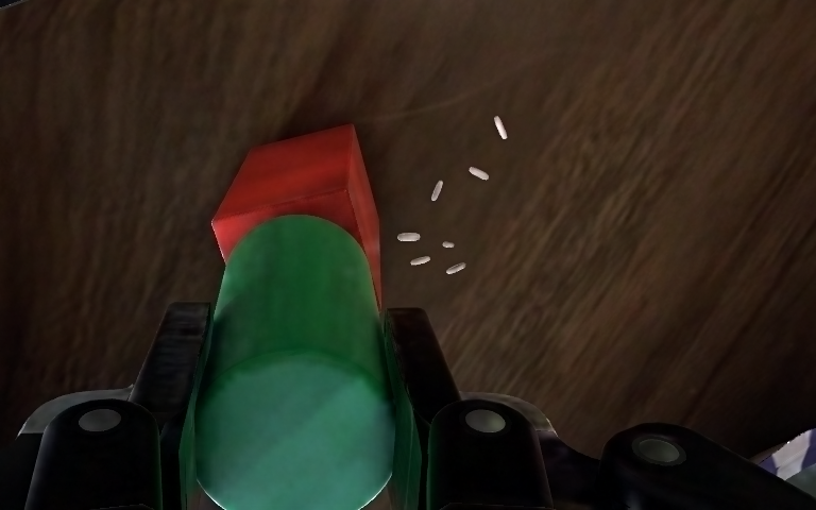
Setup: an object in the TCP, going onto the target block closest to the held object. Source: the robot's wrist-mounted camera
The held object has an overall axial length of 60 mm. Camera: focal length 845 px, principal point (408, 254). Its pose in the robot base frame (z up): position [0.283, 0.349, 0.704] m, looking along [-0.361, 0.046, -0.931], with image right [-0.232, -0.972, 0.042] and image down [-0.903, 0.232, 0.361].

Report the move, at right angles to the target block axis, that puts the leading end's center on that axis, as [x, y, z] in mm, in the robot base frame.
[0.3, 0.4, 0.0]
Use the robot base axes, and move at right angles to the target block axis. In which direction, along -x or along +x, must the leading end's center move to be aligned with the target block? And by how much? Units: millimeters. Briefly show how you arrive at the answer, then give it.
Move right ≈ -0.5 mm, along [-0.45, -0.89, 0.00]
Move farther from the camera ≈ 0.0 mm, along [-0.89, 0.45, 0.00]
x: -0.5 × -0.45 + 0.0 × -0.89 = 0.2 mm
So: +x, 0.2 mm
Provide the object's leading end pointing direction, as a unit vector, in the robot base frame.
[0.02, 0.07, -1.00]
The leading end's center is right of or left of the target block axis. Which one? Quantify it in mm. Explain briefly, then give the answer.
Leading end at (298, 280), target block at (298, 268)
Gap along the axis ≈ 5.8 mm
Pushed straight on, it lands at (300, 269)
Its miss has a component of 2.4 px right
Scale that way ≈ 4.87 px/mm
Offset = 2.4 / 4.87 = 0.5 mm
So: right, 0.5 mm
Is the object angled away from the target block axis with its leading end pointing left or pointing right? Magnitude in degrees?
left, 4°
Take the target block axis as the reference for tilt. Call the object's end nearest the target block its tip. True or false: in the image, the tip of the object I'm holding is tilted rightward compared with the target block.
False
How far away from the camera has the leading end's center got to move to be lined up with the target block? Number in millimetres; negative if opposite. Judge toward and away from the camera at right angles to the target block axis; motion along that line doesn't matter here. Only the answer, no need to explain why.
0.0
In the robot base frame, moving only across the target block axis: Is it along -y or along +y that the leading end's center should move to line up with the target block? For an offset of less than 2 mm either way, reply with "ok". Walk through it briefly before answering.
Move right ≈ -0.5 mm, along [-0.45, -0.89, 0.00]
Move farther from the camera ≈ 0.0 mm, along [-0.89, 0.45, 0.00]
y: -0.5 × -0.89 + 0.0 × 0.45 = 0.4 mm
So: ok
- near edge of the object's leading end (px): (312, 212)
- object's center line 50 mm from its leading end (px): (297, 413)
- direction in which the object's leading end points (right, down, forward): [-0.12, -0.36, 0.93]
